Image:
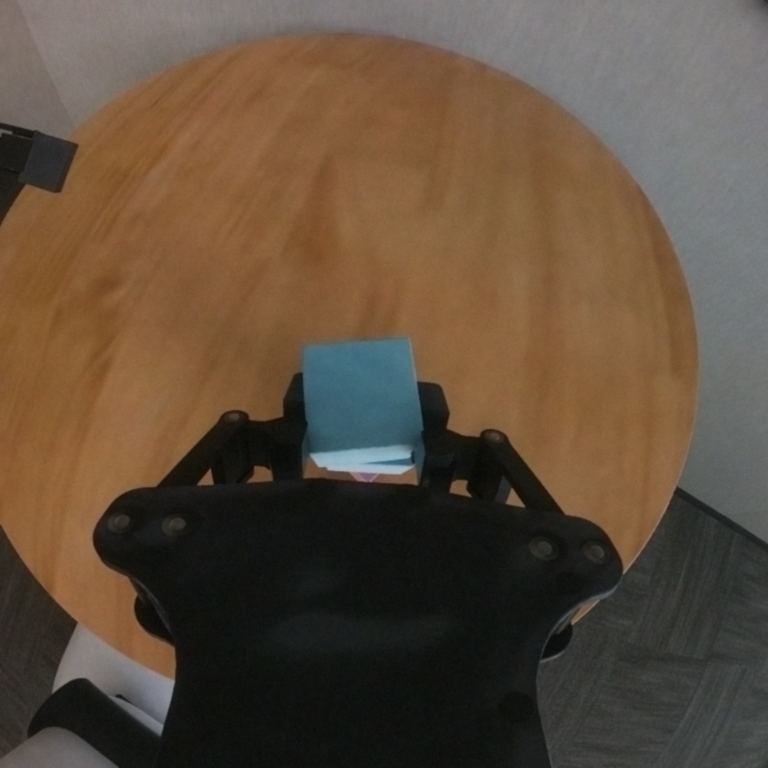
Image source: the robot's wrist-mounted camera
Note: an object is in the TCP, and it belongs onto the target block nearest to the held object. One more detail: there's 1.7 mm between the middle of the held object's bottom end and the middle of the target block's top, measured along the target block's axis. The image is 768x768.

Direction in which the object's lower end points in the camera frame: [-0.08, 0.31, 0.95]
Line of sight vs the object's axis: 13°

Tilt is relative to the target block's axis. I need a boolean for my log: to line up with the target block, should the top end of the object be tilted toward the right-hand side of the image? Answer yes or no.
yes

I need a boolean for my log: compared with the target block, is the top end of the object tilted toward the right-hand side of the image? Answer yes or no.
no
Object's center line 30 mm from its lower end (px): (361, 392)

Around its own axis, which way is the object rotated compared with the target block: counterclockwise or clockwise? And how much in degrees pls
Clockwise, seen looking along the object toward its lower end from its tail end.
Counterclockwise, 9°
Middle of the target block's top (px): (371, 420)
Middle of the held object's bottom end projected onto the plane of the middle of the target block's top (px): (358, 419)
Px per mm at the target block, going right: 2.9
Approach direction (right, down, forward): [-0.11, 0.31, 0.95]

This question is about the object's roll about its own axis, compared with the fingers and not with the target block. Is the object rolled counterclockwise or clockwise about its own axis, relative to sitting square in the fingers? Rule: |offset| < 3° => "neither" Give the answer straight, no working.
Counterclockwise
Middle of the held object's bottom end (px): (359, 418)
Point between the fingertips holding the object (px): (364, 410)

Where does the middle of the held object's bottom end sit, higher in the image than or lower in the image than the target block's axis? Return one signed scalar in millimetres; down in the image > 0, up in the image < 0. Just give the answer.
-0.1
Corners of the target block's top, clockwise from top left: (330, 375), (416, 381), (414, 467), (323, 462)
